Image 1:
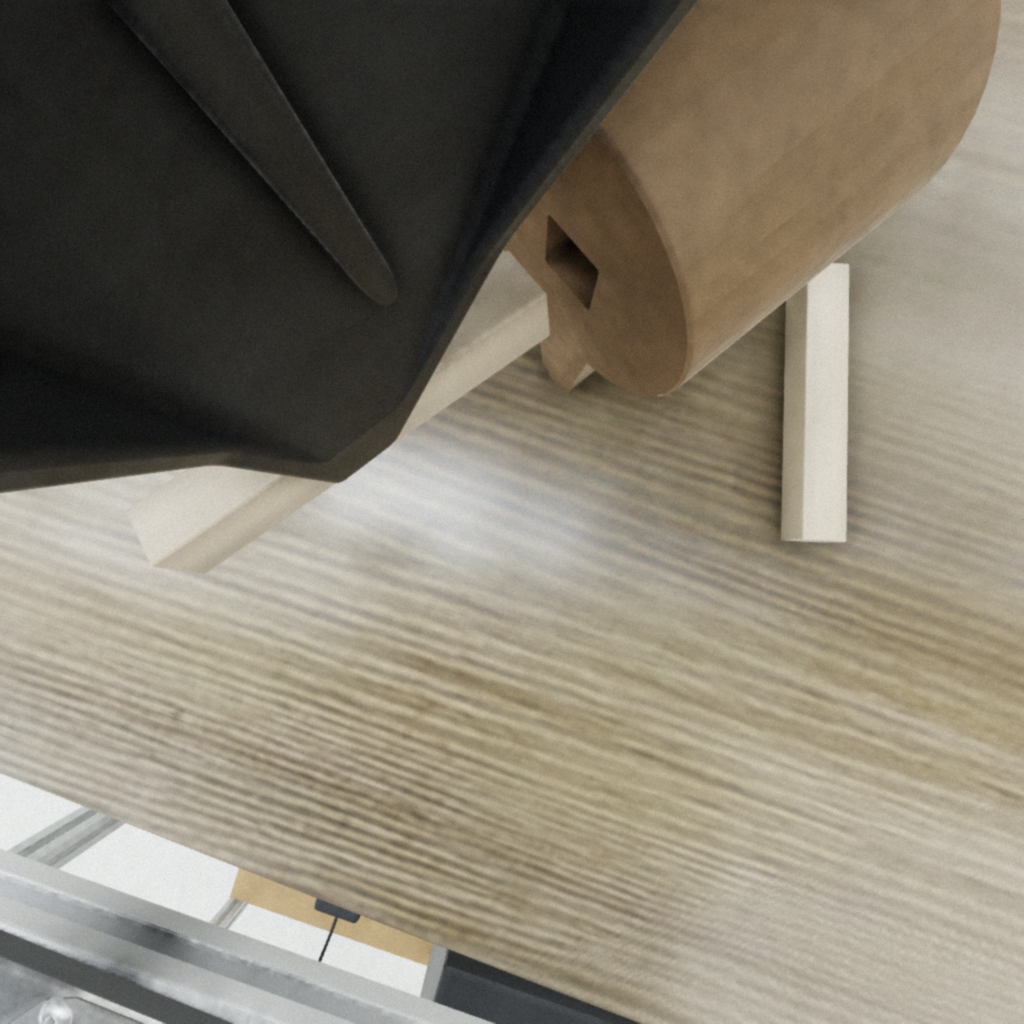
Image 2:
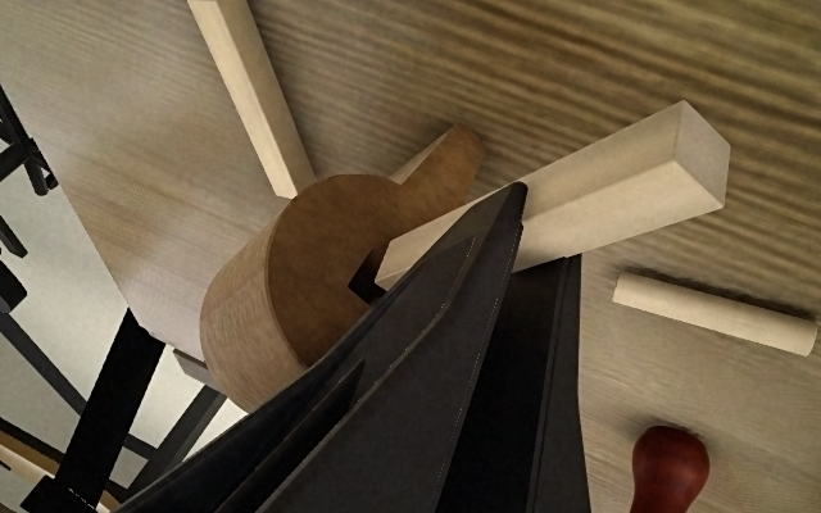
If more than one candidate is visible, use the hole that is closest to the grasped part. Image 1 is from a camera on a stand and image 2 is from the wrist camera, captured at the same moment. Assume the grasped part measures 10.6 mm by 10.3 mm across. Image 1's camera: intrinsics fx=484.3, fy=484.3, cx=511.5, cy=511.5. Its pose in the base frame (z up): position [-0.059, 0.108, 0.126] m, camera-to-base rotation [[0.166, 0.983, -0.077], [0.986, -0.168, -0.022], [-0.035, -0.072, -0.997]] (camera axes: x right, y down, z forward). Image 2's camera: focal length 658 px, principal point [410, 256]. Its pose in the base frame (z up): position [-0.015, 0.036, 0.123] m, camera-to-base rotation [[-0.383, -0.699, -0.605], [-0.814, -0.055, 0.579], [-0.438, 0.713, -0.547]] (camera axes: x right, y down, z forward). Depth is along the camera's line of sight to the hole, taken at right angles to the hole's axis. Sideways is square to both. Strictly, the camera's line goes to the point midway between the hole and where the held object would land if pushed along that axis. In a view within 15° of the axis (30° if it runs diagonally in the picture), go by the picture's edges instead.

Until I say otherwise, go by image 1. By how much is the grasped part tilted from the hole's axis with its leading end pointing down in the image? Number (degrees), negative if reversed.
4

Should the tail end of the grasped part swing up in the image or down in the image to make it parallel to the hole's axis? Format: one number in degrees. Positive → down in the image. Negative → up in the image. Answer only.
4

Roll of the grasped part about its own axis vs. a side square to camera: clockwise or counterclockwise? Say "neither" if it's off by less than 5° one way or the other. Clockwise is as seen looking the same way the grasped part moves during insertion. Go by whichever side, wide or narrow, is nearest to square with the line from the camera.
counterclockwise

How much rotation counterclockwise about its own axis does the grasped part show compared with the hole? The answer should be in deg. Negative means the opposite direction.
11

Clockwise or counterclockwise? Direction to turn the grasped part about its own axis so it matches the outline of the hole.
clockwise

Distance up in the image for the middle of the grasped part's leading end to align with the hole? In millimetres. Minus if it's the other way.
-0.4

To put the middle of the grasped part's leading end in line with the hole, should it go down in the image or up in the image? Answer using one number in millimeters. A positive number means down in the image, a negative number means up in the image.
0.4

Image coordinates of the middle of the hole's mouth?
[569, 265]

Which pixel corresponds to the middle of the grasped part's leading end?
[530, 294]

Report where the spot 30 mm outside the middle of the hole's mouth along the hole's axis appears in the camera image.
[420, 385]

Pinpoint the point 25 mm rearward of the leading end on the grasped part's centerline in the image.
[399, 384]

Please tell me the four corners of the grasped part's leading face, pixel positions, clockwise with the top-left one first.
[507, 248], [547, 293], [550, 336], [515, 294]

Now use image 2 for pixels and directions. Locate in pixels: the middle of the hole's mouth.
[380, 282]

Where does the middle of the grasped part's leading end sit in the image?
[401, 273]

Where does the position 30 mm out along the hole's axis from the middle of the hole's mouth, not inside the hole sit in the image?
[462, 238]

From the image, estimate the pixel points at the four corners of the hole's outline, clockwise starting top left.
[373, 246], [412, 279], [388, 320], [346, 286]

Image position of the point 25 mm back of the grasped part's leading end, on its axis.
[479, 242]

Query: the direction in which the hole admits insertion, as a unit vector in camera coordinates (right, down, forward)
[-0.52, 0.30, 0.80]

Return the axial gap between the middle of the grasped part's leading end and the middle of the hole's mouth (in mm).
7.6

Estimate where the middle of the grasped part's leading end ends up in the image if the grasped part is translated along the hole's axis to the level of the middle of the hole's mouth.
[383, 283]

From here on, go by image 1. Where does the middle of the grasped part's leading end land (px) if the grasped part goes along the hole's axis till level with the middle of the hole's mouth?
[567, 264]

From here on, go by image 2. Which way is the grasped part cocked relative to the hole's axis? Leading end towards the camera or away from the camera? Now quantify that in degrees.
1° towards
